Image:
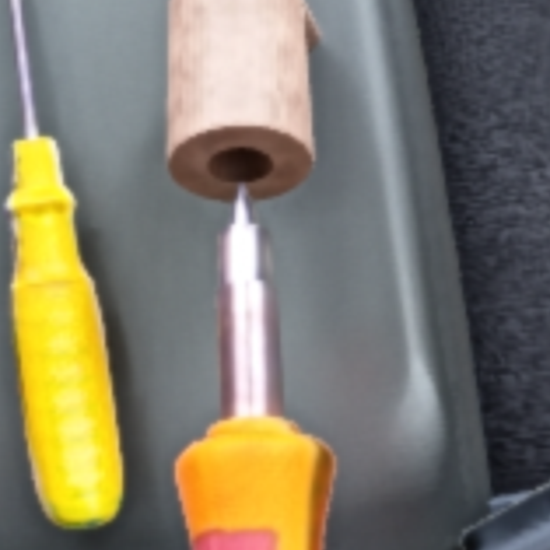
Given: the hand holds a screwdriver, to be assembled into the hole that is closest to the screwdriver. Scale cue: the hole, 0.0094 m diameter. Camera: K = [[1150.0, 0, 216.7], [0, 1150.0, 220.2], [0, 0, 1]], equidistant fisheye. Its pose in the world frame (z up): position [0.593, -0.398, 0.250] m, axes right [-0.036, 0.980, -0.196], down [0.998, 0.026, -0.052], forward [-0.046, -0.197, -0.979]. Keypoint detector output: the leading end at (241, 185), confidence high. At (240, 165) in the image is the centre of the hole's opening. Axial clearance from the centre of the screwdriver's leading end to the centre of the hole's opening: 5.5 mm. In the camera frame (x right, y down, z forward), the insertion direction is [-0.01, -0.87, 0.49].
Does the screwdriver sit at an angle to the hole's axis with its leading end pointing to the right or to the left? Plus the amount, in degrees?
Left, 1 deg

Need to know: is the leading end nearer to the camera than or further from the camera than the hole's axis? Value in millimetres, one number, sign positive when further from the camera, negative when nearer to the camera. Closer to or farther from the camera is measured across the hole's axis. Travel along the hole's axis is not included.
-4

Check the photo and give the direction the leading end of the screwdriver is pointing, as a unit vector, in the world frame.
[-0.90, -0.15, -0.41]

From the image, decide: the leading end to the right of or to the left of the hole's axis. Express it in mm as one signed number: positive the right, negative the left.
0

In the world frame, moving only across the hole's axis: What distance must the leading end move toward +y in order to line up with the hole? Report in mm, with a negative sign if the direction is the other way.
-1

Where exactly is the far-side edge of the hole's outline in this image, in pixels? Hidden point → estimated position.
(241, 183)

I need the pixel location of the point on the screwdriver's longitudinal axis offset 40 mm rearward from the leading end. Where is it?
(255, 469)

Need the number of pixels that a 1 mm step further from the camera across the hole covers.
3.8

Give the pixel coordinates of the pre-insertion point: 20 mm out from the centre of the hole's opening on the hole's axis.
(243, 292)

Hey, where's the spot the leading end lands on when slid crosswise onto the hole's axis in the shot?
(241, 199)

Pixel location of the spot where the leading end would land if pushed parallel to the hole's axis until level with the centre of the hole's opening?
(240, 151)

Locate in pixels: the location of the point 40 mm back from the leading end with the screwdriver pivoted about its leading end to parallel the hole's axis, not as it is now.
(249, 467)
